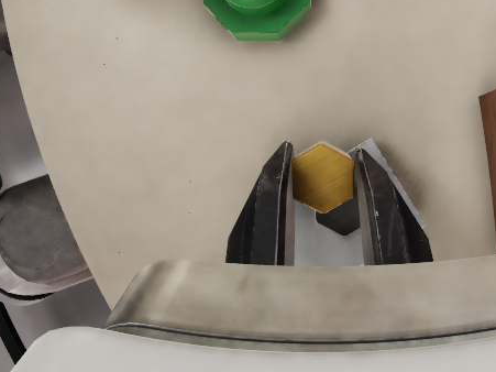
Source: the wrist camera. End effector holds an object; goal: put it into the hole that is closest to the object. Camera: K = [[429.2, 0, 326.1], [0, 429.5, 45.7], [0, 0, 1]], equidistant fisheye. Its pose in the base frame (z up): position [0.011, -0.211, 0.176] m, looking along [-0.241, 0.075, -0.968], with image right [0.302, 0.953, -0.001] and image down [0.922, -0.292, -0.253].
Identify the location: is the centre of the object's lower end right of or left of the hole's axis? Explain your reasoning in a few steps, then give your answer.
Leading end at (322,171), hole at (345,208)
Gap along the axis ≈ 3.4 mm
Pushed straight in, it lands at (322,171)
Its miss has a component of 22.2 px left
Scale that way ≈ 2.75 px/mm
Offset = 22.2 / 2.75 = 8.1 mm
Answer: left
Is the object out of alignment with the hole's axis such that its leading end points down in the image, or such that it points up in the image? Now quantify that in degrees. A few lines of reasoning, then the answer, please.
Leading end at (322,171)
20 mm back along its center line: (322,179)
If it were straight, that would be at (322,173)
The difference has a component of 5.5 px down in the image
At about 3.17 px/mm, that's 5.5 / 3.17 = 1.7 mm
Its rear end leans asin(1.7 / 20) = 5° that way, so its leading end points up in the image
Answer: up, 5°
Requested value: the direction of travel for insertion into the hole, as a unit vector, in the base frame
[0.00, 0.00, -1.00]
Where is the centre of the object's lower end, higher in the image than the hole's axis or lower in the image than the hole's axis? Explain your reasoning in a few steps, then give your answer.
Leading end at (322,171), hole at (345,208)
Gap along the axis ≈ 3.4 mm
Pushed straight in, it lands at (322,171)
Its miss has a component of 37.7 px up in the image
Scale that way ≈ 2.7 px/mm
Offset = 37.7 / 2.7 = 14.0 mm
Answer: higher
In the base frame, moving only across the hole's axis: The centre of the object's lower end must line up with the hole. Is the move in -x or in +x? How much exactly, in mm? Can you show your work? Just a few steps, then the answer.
Move right ≈ 8.0 mm, along [0.30, 0.95, 0.00]
Move down in the image ≈ 14.0 mm, along [0.95, -0.30, 0.00]
x: 8.0 × 0.3 + 14.0 × 0.95 = 15.7 mm
Answer: +x, 15.7 mm
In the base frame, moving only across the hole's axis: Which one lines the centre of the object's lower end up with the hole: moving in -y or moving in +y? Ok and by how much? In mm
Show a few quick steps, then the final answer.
Move right ≈ 8.0 mm, along [0.30, 0.95, 0.00]
Move down in the image ≈ 14.0 mm, along [0.95, -0.30, 0.00]
y: 8.0 × 0.95 + 14.0 × -0.3 = 3.4 mm
Answer: +y, 3.4 mm
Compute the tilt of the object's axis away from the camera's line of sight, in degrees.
7°
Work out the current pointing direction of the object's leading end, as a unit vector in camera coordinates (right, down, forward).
[0.00, 0.17, 0.99]
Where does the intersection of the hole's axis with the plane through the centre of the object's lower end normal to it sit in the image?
(345,209)
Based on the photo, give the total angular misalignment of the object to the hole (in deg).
5°
